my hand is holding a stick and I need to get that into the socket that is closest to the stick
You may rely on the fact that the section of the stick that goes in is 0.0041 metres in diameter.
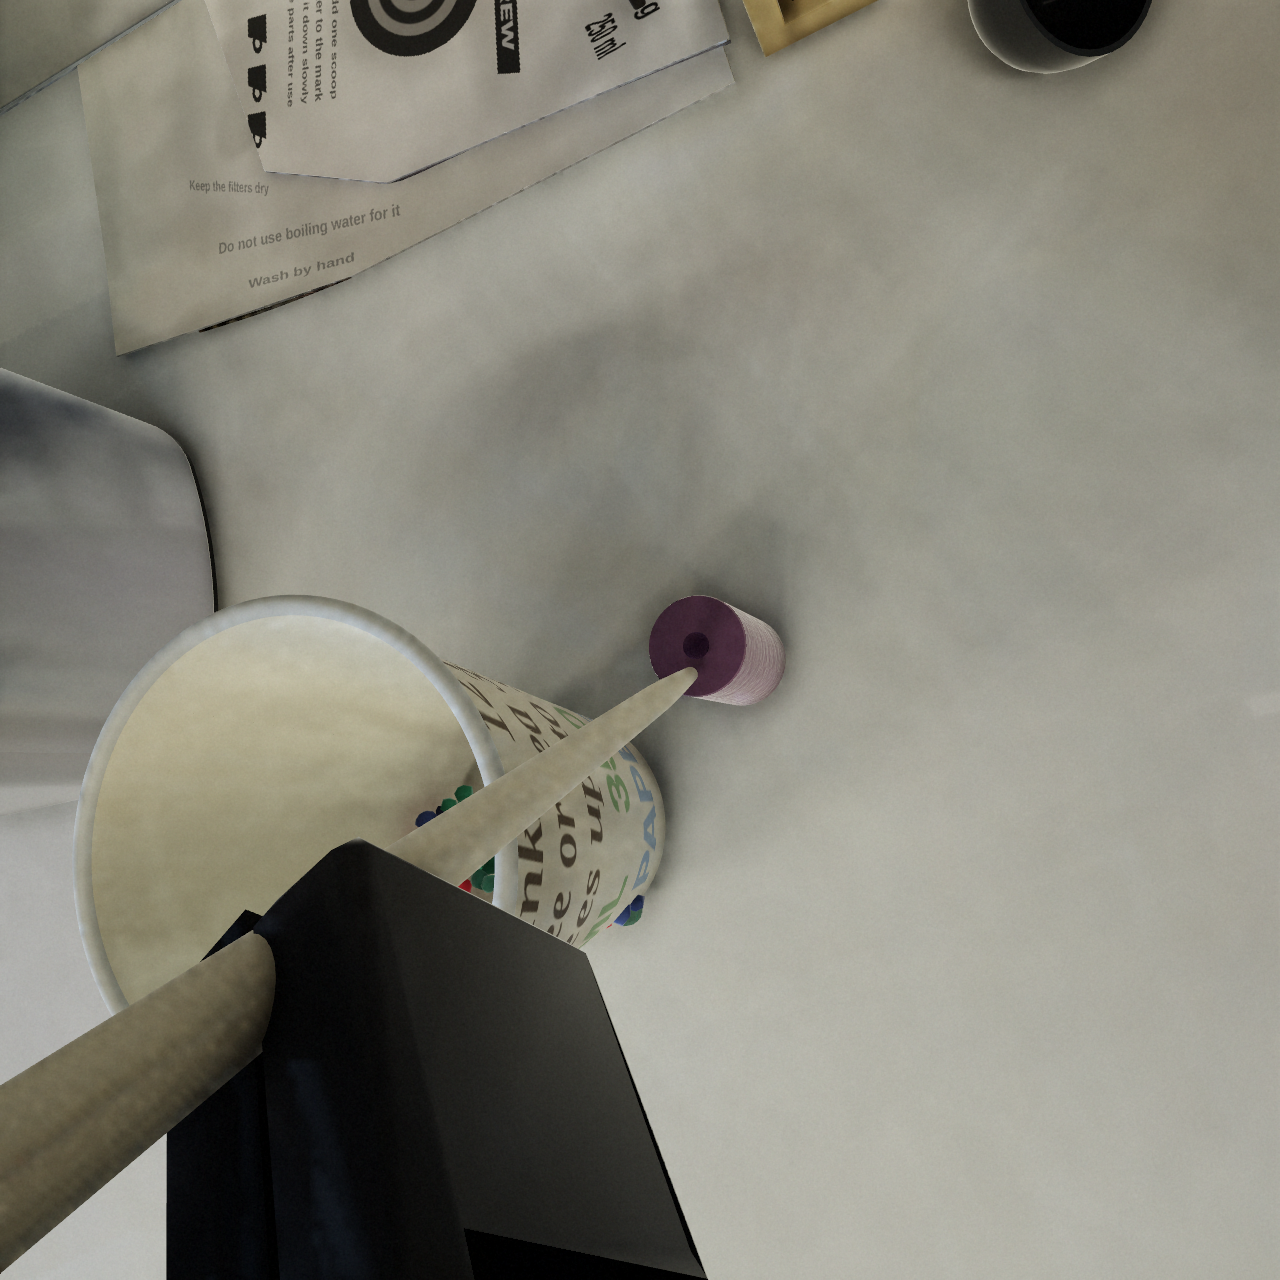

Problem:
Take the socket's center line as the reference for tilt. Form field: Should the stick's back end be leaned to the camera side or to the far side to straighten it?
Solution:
The back end should be leaned 13° to the far side.
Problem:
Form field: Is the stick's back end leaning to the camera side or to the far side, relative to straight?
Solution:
The back end leans 13° to the camera side.
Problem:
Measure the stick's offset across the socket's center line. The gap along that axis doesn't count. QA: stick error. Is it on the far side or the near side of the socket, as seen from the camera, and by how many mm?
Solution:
Near side, 1.7 mm
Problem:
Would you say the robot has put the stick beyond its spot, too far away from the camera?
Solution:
No
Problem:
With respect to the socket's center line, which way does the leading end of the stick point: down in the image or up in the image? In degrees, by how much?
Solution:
6 deg up
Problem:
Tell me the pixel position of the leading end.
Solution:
[690, 674]
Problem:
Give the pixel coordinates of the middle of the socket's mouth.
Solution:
[696, 645]
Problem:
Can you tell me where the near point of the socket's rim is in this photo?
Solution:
[708, 649]
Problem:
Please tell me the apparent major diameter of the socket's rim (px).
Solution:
28
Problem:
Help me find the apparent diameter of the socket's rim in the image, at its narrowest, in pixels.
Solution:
26
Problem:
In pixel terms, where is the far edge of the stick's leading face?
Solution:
[682, 672]
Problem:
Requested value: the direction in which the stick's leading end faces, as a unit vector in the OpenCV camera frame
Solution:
[0.17, -0.06, 0.98]
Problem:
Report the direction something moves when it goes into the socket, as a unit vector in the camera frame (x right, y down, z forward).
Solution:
[0.36, 0.11, 0.93]
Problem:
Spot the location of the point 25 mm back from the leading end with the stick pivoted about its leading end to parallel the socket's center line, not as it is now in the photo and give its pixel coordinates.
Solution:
[650, 664]
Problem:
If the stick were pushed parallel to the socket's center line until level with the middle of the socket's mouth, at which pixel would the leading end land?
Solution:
[695, 675]
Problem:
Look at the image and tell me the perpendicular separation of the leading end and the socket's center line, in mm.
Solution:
6.6
